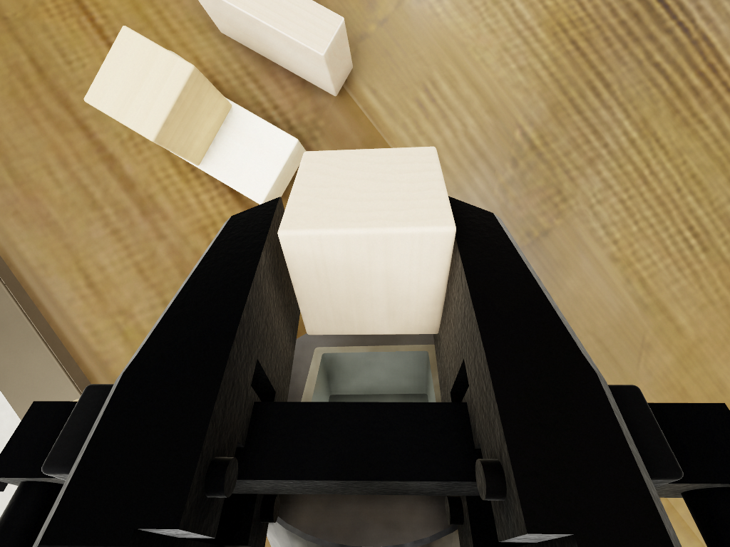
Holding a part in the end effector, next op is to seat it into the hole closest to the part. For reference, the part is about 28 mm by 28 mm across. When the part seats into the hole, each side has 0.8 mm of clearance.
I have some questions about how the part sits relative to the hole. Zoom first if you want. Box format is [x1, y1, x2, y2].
[190, 70, 610, 490]
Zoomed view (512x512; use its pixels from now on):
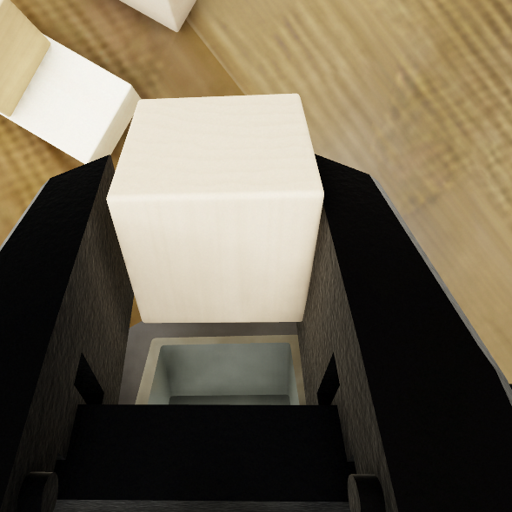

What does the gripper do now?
Swing the part's back end 16° away from the viewer, pivoting on its leading end. Move the part 2.2 mm to the left and 11.0 mm toward the viewer. Then push it straight in.

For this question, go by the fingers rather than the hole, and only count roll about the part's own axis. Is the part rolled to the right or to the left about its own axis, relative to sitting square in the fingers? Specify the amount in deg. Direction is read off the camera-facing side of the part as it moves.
1° left

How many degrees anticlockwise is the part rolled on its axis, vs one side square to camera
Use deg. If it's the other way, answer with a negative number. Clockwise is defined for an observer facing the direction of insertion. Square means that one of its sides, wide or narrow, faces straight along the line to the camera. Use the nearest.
-3
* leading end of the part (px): [222, 264]
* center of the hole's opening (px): [222, 394]
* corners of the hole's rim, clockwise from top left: [161, 345], [289, 342], [308, 463], [133, 463]
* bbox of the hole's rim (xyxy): [133, 342, 308, 463]
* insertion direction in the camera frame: [0.08, 0.87, 0.48]
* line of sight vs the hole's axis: 42°
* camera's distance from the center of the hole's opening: 9.0 cm

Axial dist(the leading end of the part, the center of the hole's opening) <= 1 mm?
no
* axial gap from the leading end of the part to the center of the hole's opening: 23.6 mm
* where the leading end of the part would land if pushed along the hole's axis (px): [229, 355]
